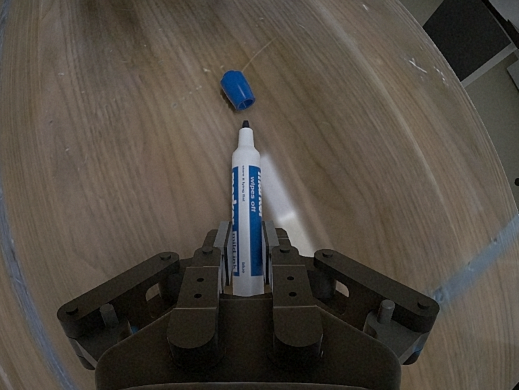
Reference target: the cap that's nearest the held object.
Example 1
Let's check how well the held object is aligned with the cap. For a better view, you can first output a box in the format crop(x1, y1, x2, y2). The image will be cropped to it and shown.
crop(200, 50, 300, 150)
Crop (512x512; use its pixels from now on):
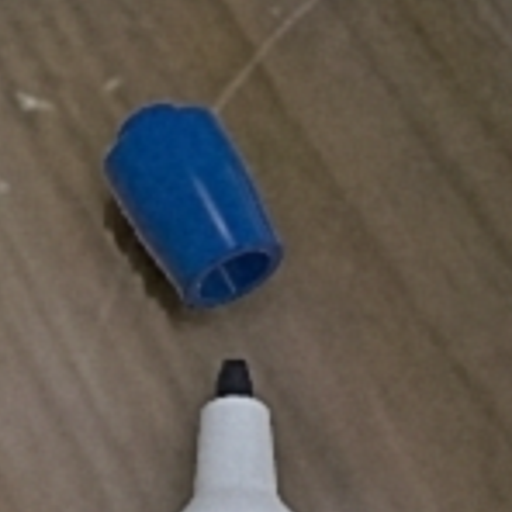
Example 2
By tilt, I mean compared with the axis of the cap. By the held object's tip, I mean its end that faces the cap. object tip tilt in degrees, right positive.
24.3
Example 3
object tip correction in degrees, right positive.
-24.3
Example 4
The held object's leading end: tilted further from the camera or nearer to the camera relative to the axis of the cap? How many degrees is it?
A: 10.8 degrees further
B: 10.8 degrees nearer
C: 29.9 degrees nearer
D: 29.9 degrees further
A
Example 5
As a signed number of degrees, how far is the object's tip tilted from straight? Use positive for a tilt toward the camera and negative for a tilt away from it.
-10.8°
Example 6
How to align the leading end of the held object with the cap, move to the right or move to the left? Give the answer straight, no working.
Right
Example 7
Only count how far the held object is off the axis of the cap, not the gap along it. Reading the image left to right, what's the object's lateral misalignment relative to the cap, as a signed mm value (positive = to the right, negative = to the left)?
-5.6 mm
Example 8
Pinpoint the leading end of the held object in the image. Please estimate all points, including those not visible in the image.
(230, 355)
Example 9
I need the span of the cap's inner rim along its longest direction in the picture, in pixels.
78
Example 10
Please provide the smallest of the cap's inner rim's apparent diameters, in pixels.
32
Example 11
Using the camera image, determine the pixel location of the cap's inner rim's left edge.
(200, 295)
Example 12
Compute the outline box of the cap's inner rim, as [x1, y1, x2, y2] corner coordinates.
[199, 252, 270, 299]
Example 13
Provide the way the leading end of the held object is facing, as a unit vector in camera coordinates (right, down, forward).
[-0.02, -0.97, 0.22]
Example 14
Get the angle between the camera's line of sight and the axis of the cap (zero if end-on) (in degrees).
65.3
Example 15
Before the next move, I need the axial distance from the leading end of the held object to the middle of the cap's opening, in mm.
10.6
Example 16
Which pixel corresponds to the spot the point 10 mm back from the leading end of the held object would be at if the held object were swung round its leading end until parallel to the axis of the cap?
(264, 417)
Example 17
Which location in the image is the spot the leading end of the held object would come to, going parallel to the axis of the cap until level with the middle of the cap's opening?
(195, 292)
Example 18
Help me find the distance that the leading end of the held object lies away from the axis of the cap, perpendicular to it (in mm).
5.8
